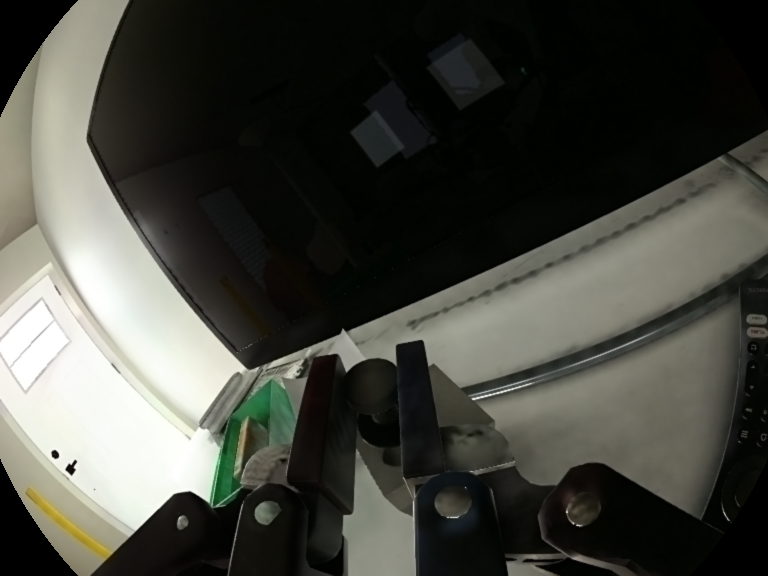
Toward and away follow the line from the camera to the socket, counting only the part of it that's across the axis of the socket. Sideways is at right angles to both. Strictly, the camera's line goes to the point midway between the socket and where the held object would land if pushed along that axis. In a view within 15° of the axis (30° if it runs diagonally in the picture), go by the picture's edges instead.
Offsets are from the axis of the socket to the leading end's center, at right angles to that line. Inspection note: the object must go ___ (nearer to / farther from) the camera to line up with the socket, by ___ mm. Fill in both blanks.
Farther from, 6.6 mm
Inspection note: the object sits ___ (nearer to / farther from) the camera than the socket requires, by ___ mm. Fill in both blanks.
Nearer to, 6.6 mm
